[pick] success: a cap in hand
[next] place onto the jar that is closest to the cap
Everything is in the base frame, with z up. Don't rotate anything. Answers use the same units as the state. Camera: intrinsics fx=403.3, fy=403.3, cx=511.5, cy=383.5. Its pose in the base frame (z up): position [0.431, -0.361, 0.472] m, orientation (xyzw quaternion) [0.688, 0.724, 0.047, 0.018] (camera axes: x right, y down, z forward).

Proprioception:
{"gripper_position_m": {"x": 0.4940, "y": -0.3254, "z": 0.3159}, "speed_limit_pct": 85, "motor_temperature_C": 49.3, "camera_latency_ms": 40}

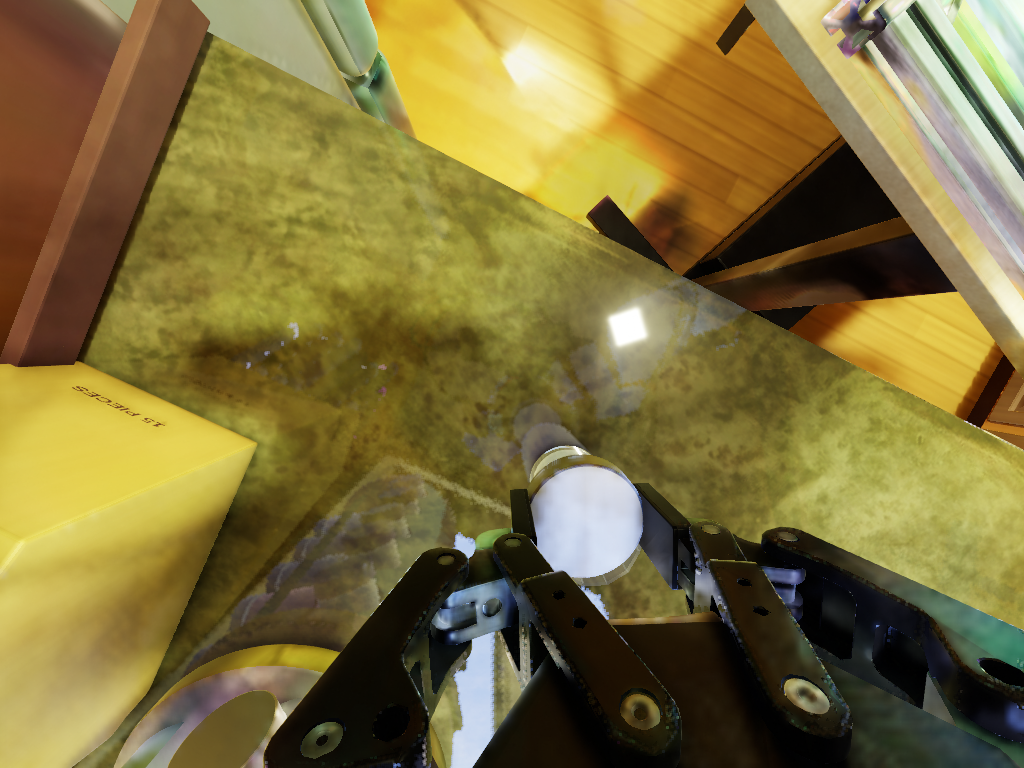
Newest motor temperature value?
49.3 C
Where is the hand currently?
{"x": 0.4940, "y": -0.3254, "z": 0.3159}
